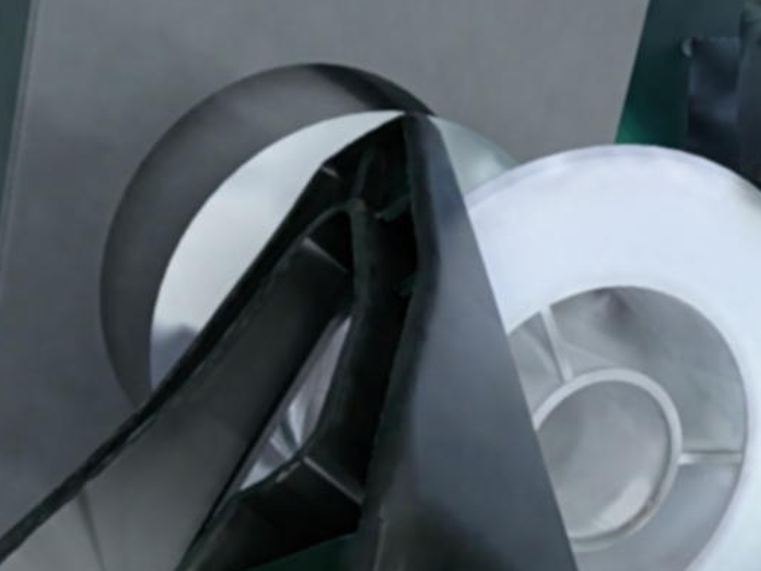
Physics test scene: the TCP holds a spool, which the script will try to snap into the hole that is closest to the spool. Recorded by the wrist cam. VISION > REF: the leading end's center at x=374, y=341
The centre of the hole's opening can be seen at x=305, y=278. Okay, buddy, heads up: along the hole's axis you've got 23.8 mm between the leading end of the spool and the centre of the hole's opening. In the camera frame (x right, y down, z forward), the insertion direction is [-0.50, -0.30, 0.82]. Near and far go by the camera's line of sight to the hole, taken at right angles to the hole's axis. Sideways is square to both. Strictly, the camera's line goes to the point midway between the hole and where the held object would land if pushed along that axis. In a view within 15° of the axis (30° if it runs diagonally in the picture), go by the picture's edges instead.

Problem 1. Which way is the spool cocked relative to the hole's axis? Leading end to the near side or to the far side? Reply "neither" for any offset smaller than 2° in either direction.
far side

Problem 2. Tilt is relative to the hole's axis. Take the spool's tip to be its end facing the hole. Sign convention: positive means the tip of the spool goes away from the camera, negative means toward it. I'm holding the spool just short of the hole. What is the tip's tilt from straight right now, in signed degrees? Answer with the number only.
7
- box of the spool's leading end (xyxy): [148, 111, 574, 553]
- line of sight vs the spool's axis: 30°
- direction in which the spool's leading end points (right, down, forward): [-0.40, -0.26, 0.88]
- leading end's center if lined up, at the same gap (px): x=385, y=319
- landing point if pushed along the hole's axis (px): x=295, y=298
